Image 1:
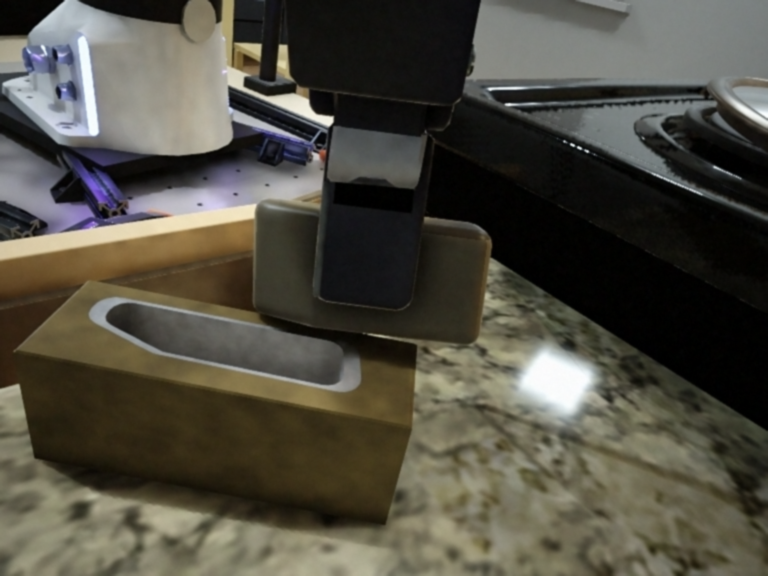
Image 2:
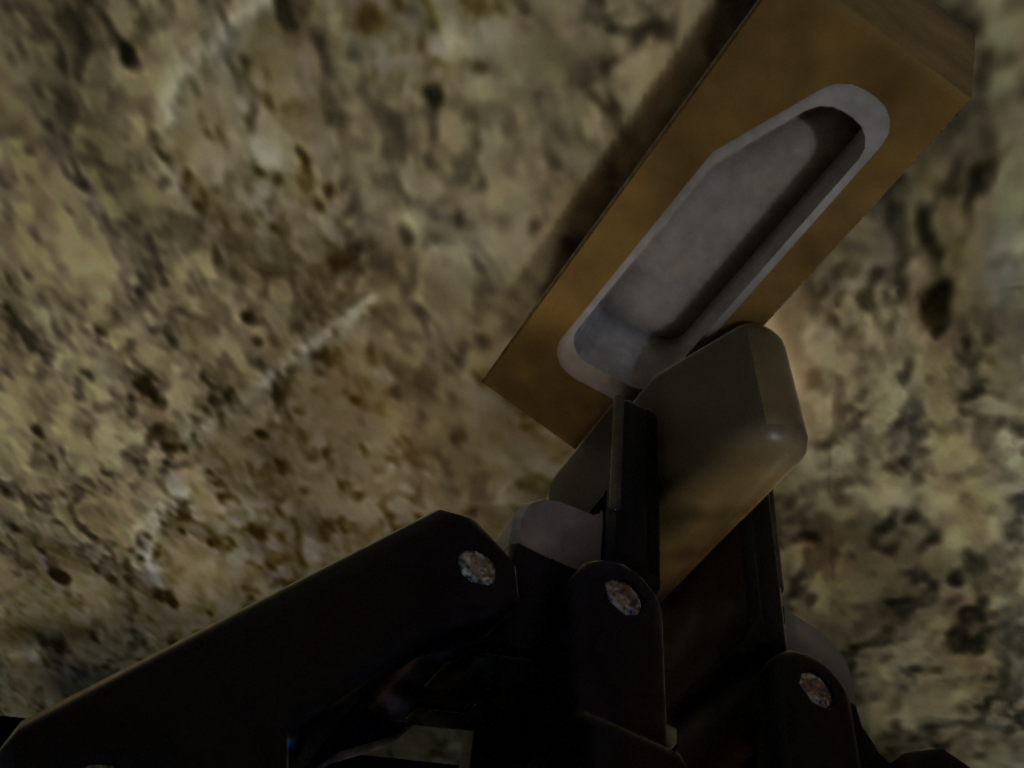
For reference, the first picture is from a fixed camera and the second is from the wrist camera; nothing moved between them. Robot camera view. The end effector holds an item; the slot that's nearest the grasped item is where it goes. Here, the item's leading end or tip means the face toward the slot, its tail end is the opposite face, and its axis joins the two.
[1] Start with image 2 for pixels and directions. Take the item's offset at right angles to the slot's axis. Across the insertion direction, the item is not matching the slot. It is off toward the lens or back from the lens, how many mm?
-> Back from the lens, 32 mm.
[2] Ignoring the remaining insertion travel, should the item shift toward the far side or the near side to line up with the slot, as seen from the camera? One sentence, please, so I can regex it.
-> It should shift toward the near side.
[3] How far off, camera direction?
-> 32 mm too far from the camera.
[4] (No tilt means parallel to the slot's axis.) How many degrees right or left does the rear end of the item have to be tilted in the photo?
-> 15° left.
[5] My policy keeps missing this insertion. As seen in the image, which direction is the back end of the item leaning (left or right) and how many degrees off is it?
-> Right, 15 degrees
